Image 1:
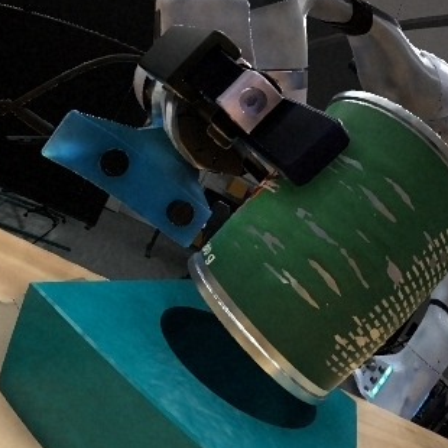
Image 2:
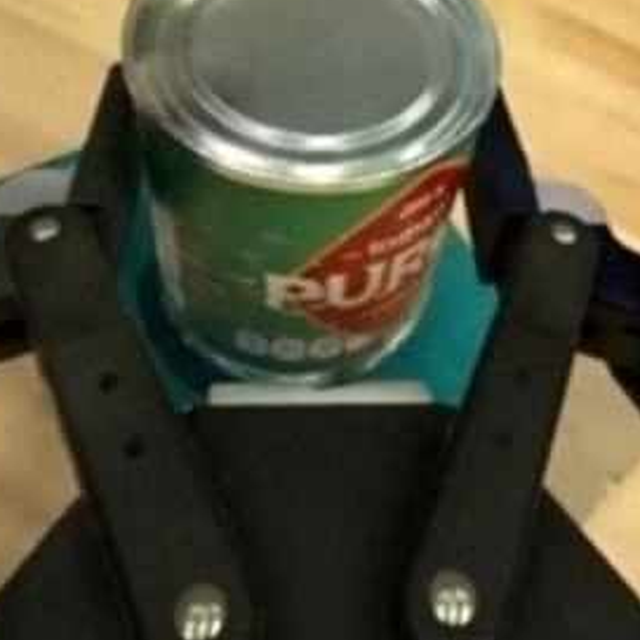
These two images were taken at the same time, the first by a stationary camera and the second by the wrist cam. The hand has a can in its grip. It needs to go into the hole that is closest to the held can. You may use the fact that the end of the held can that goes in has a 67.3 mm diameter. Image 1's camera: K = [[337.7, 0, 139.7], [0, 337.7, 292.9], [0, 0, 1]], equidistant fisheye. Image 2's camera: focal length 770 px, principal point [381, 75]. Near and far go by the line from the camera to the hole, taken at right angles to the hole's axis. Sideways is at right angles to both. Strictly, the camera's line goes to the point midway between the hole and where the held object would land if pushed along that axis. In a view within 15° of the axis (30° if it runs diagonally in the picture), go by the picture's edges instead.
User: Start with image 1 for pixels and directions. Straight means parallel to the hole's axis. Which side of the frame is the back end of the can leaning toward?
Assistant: Right

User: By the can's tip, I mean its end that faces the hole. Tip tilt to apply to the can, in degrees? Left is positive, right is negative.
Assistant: -13°

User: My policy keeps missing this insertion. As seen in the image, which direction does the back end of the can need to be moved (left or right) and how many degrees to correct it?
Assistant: Left, 13 degrees

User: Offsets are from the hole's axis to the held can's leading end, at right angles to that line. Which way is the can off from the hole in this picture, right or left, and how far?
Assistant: Left, 2.1 mm

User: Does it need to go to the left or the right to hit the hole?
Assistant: right

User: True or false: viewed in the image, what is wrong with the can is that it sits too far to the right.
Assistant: False

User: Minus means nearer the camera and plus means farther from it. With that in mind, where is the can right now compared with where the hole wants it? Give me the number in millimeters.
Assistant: -2.9 mm

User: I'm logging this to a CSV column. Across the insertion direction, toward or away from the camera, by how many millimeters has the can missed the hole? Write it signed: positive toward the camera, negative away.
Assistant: 2.9

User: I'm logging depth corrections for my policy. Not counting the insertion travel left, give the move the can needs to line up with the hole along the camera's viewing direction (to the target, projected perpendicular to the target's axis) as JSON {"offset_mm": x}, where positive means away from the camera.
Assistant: {"offset_mm": 2.9}
